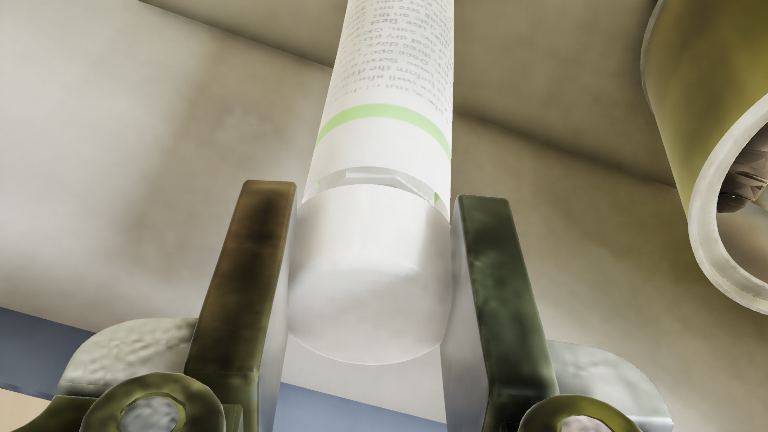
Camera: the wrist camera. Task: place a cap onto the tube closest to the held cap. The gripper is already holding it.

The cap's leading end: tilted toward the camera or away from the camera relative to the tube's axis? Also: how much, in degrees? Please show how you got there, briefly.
If it were straight, the cap would be seen about 47° from end-on
It's seen about 47° from end-on
Its rear end leans 47 - 47 = 0°
Final answer: 0°

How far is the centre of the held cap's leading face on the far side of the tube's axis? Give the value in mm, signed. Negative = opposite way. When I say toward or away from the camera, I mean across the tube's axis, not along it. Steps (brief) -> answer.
Leading end at (371, 243), tube at (374, 220)
Gap along the axis ≈ 9.2 mm
Pushed straight on, it lands at (375, 200)
Its miss has a component of 20.1 px toward the camera
Scale that way ≈ 4.55 px/mm
Offset = 20.1 / 4.55 = 4.4 mm
Final answer: -4.4

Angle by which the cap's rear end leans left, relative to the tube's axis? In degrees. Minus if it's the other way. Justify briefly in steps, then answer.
Leading end at (371, 243)
10 mm back along its center line: (367, 296)
If it were straight, that would be at (365, 296)
The difference has a component of 2.1 px right
At about 7.29 px/mm, that's 2.1 / 7.29 = 0.3 mm
Its rear end leans asin(0.3 / 10) = 2° that way, so its leading end points left
Final answer: -2
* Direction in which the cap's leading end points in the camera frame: [0.04, -0.70, 0.71]
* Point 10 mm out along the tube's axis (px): (369, 267)
